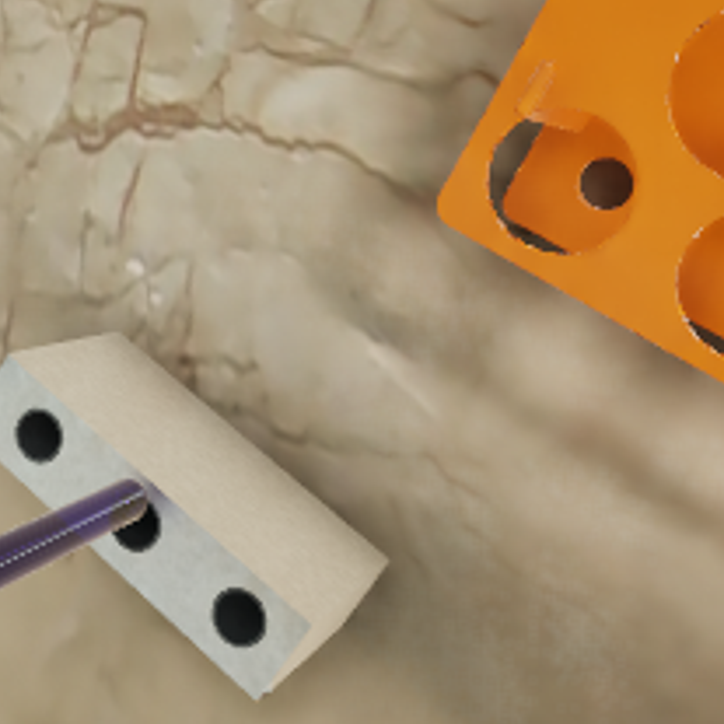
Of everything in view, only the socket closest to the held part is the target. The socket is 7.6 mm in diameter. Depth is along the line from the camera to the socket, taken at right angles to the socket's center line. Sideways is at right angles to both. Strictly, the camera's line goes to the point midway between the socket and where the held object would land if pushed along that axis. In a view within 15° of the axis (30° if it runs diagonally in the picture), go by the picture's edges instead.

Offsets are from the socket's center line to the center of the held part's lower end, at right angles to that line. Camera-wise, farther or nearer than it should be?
Nearer
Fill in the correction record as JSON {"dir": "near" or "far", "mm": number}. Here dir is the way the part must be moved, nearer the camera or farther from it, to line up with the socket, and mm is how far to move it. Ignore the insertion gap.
{"dir": "far", "mm": 2.4}
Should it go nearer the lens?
No
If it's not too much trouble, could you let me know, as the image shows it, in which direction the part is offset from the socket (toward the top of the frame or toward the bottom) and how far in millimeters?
Toward the top of the frame, 3.7 mm
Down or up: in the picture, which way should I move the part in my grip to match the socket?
down
